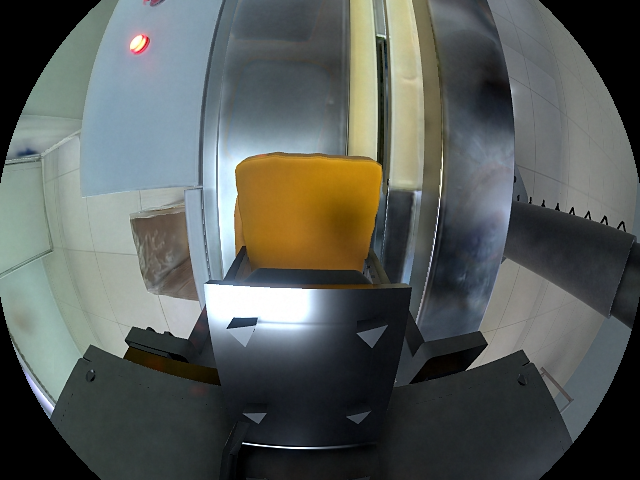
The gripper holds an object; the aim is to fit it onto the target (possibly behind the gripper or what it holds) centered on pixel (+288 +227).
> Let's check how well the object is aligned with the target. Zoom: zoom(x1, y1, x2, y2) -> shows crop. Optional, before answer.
zoom(140, 60, 440, 360)
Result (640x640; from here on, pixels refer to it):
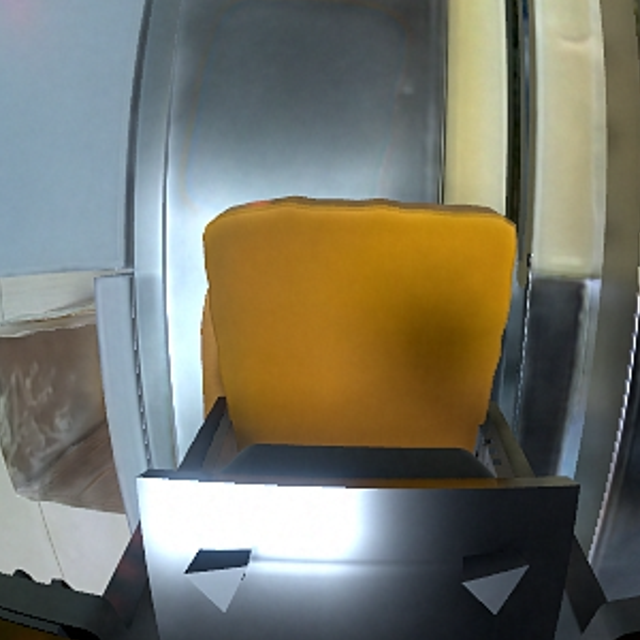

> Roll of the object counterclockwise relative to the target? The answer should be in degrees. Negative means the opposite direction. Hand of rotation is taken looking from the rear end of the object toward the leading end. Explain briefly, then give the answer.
Across its leading end, its midline runs from (229, 350) to (483, 360)
Matched to the target, that would run from (229, 348) to (482, 362)
So it's rolled about 1° counterclockwise
Answer: 1

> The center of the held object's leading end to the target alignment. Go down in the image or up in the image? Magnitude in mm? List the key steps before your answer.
Leading end at (356, 354), target at (315, 356)
Gap along the axis ≈ 20.8 mm
Pushed straight on, it lands at (357, 340)
Its miss has a component of 16.1 px up in the image
Scale that way ≈ 3.22 px/mm
Offset = 16.1 / 3.22 = 5.0 mm
Answer: 5.0 mm down

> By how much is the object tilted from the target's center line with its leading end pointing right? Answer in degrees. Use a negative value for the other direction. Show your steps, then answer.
Leading end at (356, 354)
10 mm back along its center line: (355, 373)
If it were straight, that would be at (355, 363)
The difference has a component of 0.1 px right
At about 4.14 px/mm, that's 0.1 / 4.14 = 0.0 mm
Its rear end leans asin(0.0 / 10) = 0° that way
Answer: 0

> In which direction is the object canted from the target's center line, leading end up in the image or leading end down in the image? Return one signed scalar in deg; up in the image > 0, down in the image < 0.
15

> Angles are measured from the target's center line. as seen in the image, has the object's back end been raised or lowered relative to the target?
it's been lowered.

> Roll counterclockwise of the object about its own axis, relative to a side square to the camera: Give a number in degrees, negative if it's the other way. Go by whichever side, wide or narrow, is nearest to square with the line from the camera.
0
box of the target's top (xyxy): [199, 206, 448, 493]
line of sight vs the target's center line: 14°
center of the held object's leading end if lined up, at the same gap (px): (307, 374)
